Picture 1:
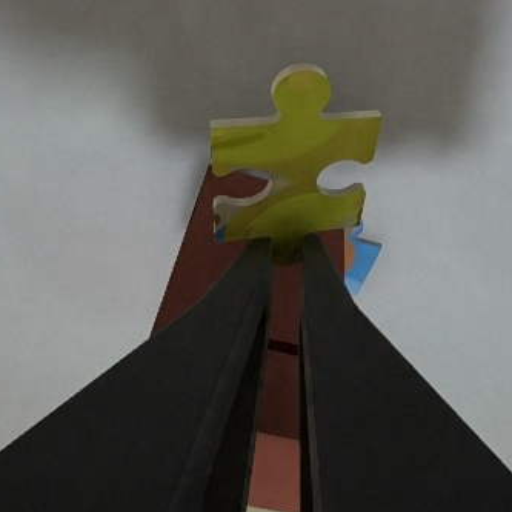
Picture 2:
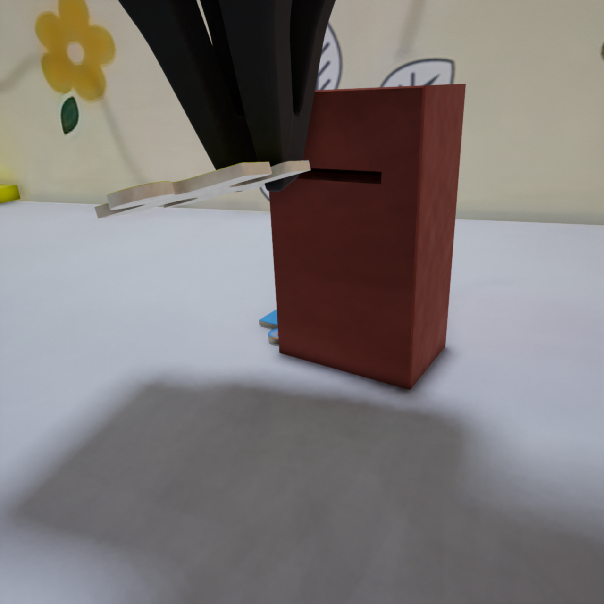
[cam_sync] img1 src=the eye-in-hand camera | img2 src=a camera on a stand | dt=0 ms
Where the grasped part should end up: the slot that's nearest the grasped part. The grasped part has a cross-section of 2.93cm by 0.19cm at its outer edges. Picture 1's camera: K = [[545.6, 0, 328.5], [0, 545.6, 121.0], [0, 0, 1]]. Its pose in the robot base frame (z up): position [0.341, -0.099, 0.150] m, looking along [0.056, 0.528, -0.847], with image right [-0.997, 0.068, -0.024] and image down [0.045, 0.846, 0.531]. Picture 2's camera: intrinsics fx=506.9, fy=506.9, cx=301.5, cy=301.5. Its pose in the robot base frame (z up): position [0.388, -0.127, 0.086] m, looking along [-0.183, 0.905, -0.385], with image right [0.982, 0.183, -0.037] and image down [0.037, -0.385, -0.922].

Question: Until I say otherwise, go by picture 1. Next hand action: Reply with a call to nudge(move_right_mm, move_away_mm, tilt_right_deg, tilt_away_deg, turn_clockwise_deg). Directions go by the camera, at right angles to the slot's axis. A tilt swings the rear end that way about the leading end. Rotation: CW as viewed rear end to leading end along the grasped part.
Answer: nudge(1.5, 4.2, 11, 9, 16)
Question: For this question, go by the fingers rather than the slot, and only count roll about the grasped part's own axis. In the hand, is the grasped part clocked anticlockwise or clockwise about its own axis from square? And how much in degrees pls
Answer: anticlockwise, 13 deg
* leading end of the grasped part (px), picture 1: (285, 262)
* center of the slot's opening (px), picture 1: (259, 341)
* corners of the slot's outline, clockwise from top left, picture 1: (200, 322), (317, 349), (316, 360), (197, 333)
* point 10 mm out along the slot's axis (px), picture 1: (269, 317)
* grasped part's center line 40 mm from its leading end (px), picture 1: (299, 116)
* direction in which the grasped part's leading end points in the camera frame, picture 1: [-0.10, 0.77, 0.63]
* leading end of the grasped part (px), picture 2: (267, 180)
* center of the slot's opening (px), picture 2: (331, 175)
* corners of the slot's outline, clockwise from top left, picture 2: (287, 167), (381, 171), (381, 184), (287, 178)
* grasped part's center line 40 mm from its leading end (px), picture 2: (161, 193)
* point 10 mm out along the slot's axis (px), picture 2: (313, 180)
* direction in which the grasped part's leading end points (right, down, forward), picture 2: [0.35, -0.26, 0.90]
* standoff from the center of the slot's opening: 33 mm
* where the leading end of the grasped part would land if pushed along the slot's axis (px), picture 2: (339, 161)
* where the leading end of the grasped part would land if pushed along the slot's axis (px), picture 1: (247, 352)
